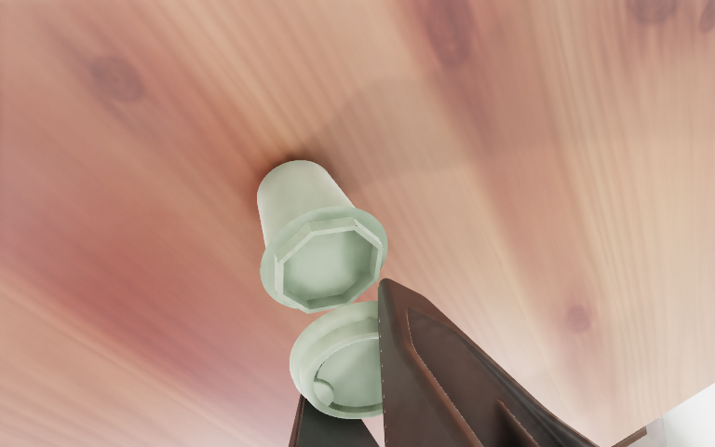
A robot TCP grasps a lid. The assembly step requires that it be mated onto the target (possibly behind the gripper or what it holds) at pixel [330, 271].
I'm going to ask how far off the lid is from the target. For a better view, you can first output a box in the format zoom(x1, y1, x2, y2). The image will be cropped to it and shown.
zoom(190, 117, 520, 447)
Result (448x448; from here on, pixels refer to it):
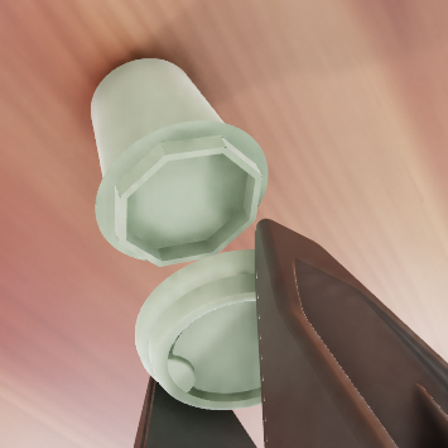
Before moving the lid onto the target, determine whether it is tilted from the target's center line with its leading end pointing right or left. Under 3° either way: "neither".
right
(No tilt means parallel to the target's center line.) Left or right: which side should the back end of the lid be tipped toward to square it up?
Right
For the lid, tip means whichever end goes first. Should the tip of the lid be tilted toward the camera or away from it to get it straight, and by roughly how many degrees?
Toward the camera, 4.4°
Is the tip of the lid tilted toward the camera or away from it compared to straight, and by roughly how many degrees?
Away from the camera, 4.4°
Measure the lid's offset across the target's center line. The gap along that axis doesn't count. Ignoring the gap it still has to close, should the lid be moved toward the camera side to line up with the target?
Yes
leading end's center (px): [235, 322]
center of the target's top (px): [191, 209]
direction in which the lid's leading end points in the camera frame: [-0.17, -0.58, 0.80]
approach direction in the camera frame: [-0.33, -0.58, 0.75]
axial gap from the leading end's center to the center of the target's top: 22.1 mm
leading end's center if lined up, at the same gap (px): [229, 292]
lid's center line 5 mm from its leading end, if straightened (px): [245, 344]
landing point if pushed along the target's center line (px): [198, 239]
